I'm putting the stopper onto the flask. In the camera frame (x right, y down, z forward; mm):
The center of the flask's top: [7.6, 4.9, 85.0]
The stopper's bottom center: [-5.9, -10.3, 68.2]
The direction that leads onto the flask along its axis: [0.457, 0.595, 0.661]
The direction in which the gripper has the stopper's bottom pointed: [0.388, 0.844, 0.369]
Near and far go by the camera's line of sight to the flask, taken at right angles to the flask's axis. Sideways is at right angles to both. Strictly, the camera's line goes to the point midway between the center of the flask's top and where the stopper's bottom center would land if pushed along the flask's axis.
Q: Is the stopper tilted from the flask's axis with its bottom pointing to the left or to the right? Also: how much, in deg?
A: Left, 11 degrees
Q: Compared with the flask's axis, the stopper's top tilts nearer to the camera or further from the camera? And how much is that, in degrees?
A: Further, 20 degrees
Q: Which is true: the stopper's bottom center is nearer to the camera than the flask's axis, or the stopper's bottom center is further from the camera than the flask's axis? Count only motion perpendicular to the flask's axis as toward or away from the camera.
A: Further
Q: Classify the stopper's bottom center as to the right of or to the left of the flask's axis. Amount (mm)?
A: Left, 1.5 mm
